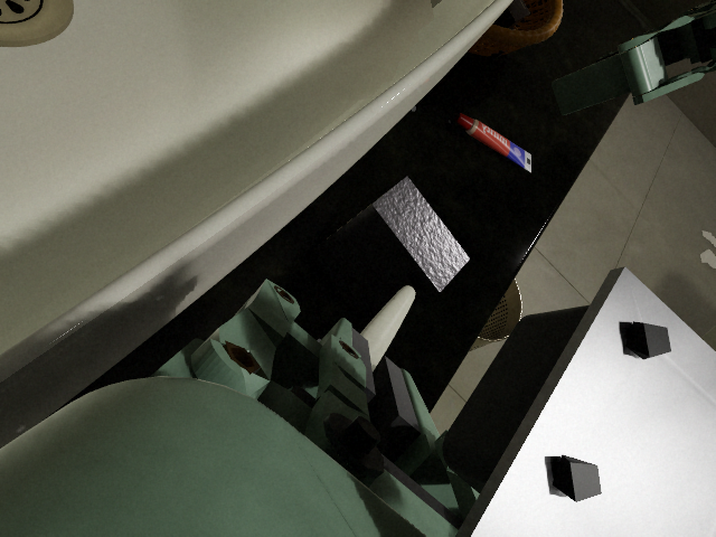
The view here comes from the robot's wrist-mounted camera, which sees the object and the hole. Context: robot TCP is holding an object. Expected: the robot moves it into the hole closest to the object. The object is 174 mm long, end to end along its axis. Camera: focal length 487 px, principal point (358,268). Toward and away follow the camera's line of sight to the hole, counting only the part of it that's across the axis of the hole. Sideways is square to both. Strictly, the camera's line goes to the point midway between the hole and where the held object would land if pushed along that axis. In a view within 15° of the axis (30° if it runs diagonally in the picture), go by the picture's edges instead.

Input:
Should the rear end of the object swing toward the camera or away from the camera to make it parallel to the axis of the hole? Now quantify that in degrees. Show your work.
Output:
Leading end at (411,288)
30 mm back along its center line: (381,330)
If it were straight, that would be at (371,330)
The difference has a component of 5.5 px toward the camera
At about 1.32 px/mm, that's 5.5 / 1.32 = 4.2 mm
Its rear end leans asin(4.2 / 30) = 8° that way, so its leading end points away from the camera
Final answer: Away, 8°
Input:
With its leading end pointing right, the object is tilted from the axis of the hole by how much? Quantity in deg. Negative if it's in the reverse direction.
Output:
-6
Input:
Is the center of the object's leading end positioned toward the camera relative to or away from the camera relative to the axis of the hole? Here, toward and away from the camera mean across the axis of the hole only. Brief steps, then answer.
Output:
Leading end at (411,288), hole at (415,280)
Gap along the axis ≈ 8.9 mm
Pushed straight in, it lands at (422,276)
Its miss has a component of 7.9 px toward the camera
Scale that way ≈ 1.41 px/mm
Offset = 7.9 / 1.41 = 5.6 mm
Final answer: Toward
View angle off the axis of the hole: 51°
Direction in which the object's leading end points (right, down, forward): [0.48, -0.54, 0.69]
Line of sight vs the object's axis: 44°
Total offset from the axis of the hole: 5.7 mm
